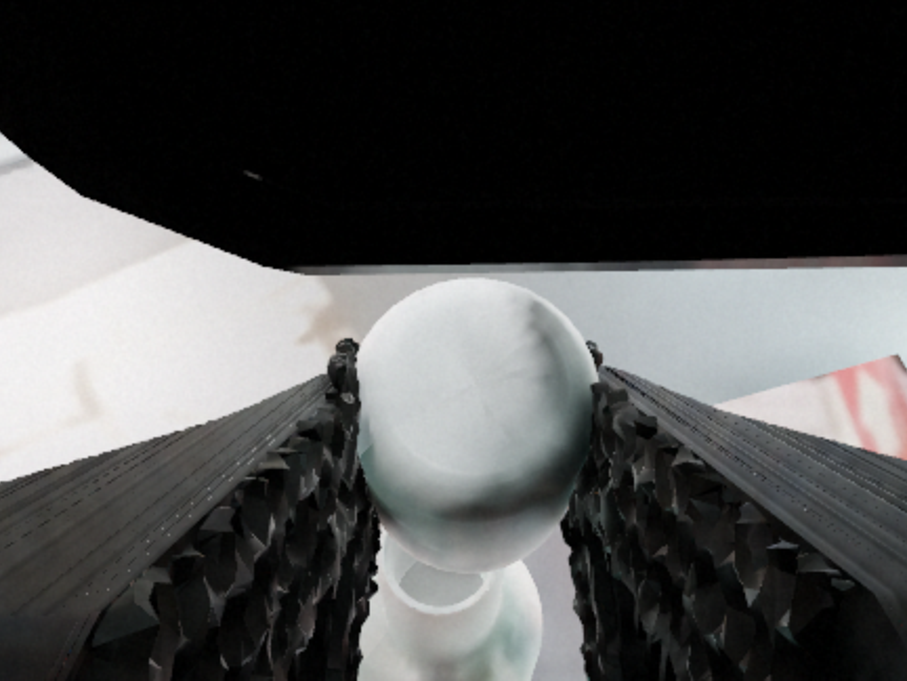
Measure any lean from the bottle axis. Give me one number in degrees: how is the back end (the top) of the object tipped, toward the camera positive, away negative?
+6°

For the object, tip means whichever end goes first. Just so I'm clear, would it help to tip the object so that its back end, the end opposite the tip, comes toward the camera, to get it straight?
No

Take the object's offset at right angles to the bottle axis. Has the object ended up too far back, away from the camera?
No

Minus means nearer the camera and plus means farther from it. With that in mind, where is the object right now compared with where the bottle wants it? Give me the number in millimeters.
-2.0 mm

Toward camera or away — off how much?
2.0 mm toward the camera.

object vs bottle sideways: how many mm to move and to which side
3.4 mm, left
